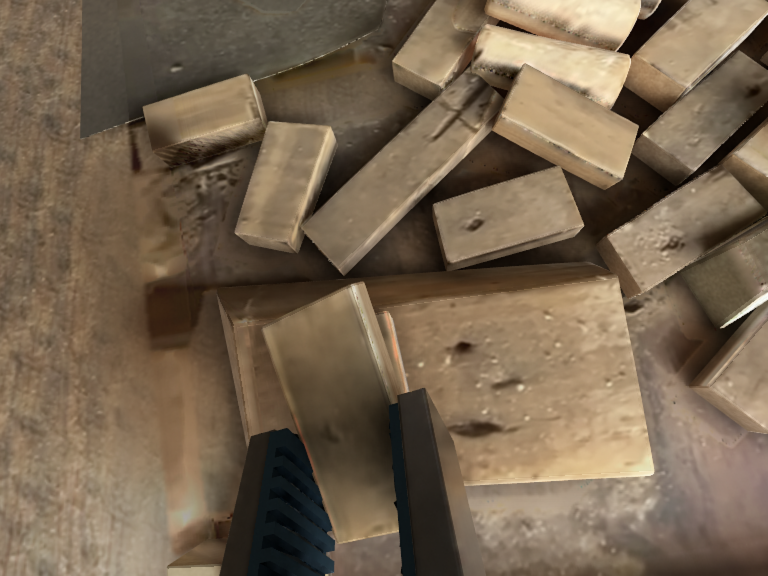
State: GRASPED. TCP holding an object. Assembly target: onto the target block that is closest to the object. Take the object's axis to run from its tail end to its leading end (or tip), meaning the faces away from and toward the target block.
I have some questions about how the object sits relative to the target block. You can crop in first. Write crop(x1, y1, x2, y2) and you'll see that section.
crop(120, 166, 530, 576)
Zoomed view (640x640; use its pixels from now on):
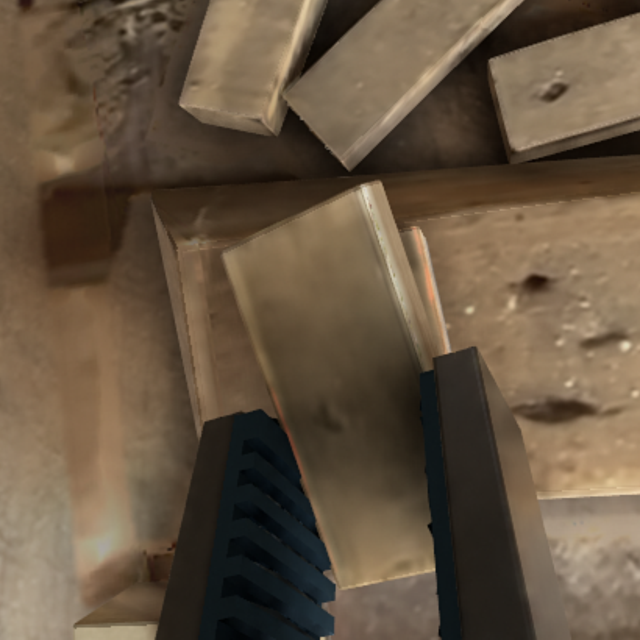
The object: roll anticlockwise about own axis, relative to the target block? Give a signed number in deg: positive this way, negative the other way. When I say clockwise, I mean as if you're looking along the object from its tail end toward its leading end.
4
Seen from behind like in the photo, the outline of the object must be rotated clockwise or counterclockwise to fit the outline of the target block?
clockwise
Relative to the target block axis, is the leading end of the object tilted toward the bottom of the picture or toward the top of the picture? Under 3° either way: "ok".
Up
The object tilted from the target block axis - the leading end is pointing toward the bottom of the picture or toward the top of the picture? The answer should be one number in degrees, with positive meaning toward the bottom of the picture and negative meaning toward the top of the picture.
-18
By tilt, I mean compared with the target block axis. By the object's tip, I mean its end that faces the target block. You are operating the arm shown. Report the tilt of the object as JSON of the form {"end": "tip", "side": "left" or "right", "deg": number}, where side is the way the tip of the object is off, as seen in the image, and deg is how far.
{"end": "tip", "side": "right", "deg": 4}
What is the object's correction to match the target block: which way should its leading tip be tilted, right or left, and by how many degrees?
Left, 4 degrees
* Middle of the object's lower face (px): (368,364)
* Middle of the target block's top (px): (376,361)
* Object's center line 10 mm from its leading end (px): (351,388)
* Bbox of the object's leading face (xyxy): [257, 188, 488, 533]
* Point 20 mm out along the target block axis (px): (353,363)
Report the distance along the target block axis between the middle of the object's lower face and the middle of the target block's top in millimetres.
Can't tell exactly from nearly end-on: about 4 to 16 mm. A side view would settle it.
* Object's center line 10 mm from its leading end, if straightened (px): (356,366)
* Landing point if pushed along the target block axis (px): (379,362)
